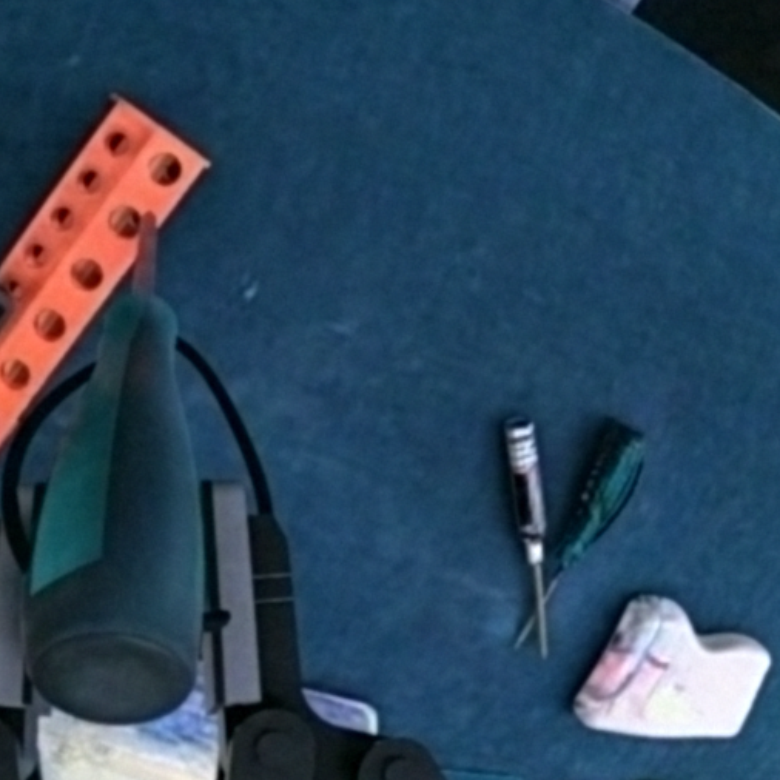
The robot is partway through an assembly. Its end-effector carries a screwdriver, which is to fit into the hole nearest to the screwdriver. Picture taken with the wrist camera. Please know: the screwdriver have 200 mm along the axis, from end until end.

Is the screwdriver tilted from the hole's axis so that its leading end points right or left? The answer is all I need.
Left
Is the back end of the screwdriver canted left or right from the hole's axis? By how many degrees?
Right, 4°
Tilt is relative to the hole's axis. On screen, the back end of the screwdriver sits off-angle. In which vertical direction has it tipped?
Down
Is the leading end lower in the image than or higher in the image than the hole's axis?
Lower
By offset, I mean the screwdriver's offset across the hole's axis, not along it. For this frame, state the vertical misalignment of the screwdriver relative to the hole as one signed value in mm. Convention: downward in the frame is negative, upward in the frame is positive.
-15.6 mm
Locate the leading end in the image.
(149, 212)
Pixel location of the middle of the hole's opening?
(164, 169)
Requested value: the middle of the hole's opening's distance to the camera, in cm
28.3 cm
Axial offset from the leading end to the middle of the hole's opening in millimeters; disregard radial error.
Unclear from nearly end-on: roughly 0 to 21 mm. A side view would help.
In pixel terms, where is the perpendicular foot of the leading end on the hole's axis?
(162, 169)
